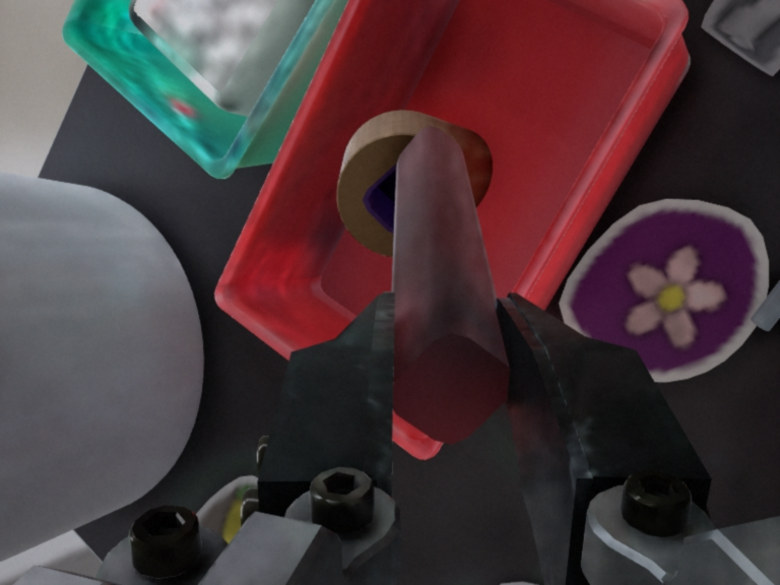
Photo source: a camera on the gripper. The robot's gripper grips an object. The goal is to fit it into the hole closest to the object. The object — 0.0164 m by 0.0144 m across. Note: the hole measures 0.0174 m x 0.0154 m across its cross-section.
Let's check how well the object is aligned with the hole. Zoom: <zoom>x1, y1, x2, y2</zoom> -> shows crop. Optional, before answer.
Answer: <zoom>320, 50, 540, 270</zoom>
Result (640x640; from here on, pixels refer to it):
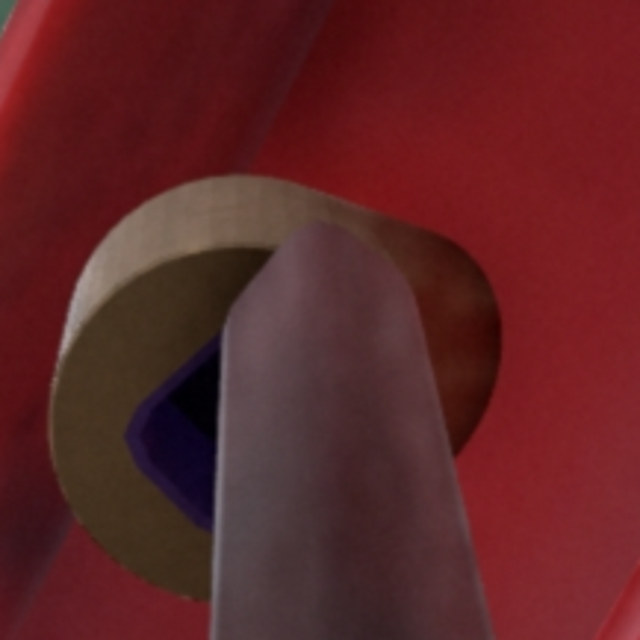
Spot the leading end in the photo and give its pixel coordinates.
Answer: [318, 316]
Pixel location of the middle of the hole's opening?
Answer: [240, 432]
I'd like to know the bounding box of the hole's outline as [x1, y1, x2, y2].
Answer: [143, 335, 337, 525]
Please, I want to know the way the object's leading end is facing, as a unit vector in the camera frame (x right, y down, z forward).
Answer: [0.02, -0.42, 0.91]
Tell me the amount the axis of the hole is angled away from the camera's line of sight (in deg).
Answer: 20
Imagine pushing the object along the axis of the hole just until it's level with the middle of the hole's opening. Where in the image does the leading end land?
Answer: [318, 314]
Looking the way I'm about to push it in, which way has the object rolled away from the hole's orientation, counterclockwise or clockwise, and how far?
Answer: Counterclockwise, 8°.
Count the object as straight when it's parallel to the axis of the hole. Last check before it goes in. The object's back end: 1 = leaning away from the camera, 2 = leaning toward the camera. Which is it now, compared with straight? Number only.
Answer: 2
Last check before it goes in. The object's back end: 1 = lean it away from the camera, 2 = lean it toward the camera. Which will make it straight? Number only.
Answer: 1
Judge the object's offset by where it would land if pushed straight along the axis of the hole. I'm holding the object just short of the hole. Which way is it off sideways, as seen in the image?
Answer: Right.
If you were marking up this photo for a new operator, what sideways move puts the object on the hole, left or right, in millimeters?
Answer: Left, 8.0 mm
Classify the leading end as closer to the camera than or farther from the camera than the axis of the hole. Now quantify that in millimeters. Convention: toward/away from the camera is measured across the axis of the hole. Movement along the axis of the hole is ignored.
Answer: 11.7 mm closer
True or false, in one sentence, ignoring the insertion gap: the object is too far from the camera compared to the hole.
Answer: False, it is not too far from the camera.
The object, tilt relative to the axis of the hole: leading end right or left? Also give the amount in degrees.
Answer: 0°
